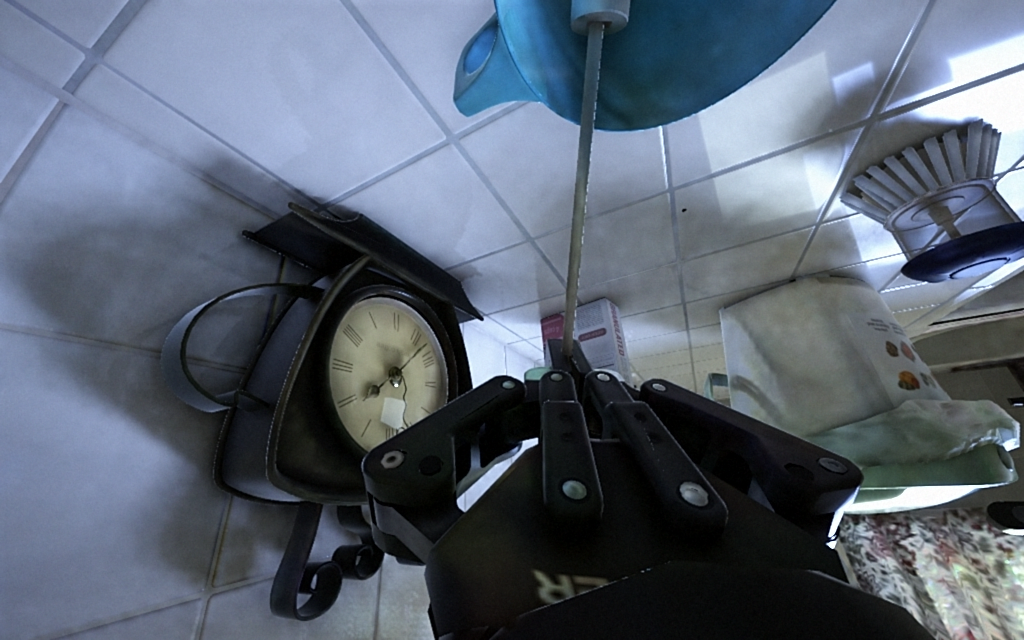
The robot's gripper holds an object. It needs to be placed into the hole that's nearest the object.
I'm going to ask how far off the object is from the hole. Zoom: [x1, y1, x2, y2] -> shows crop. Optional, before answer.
[490, 0, 650, 160]
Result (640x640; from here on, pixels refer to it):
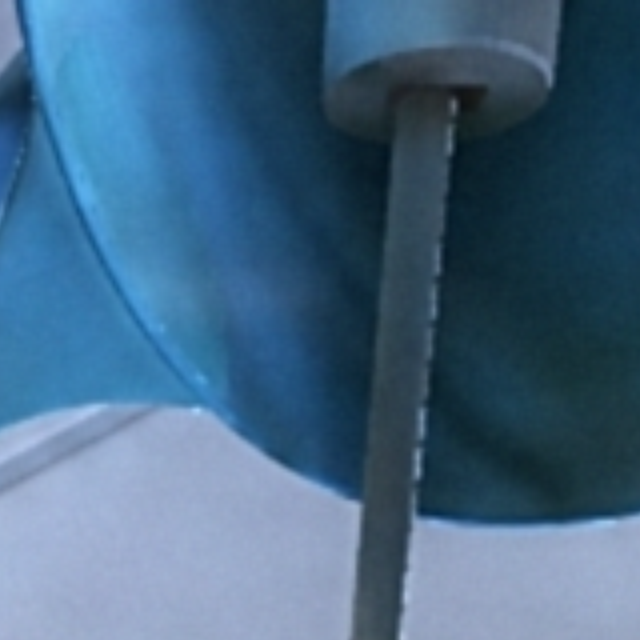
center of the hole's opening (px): [434, 99]
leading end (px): [426, 95]
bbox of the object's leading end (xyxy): [397, 88, 455, 101]
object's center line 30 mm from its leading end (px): [389, 507]
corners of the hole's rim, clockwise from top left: [391, 83], [491, 85], [475, 114], [379, 111]
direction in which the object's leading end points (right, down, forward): [0.03, -0.94, -0.33]
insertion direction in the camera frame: [0.02, -0.94, -0.35]
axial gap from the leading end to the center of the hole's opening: 1 mm
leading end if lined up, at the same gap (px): [432, 116]
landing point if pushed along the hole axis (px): [428, 77]
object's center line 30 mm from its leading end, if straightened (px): [390, 509]

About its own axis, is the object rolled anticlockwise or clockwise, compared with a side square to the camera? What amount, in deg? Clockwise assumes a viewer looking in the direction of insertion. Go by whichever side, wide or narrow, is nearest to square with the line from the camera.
Hard to tell from this view: somewhere between 4° clockwise and 29° anticlockwise. A closer look or another angle would help.

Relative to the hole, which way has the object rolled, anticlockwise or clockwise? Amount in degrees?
Hard to tell from this view: somewhere between 3° clockwise and 30° anticlockwise. I'd look again from closer, or from another side.

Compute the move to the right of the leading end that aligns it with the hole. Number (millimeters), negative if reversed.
+1

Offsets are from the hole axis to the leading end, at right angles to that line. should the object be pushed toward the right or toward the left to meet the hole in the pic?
toward the right

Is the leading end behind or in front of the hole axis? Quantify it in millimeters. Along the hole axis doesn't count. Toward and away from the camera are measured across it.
in front, 4 mm

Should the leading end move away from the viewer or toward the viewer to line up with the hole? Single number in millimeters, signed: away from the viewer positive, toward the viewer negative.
+4

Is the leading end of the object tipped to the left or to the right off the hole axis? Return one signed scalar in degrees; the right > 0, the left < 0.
0
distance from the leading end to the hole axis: 4 mm
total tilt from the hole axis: 1°
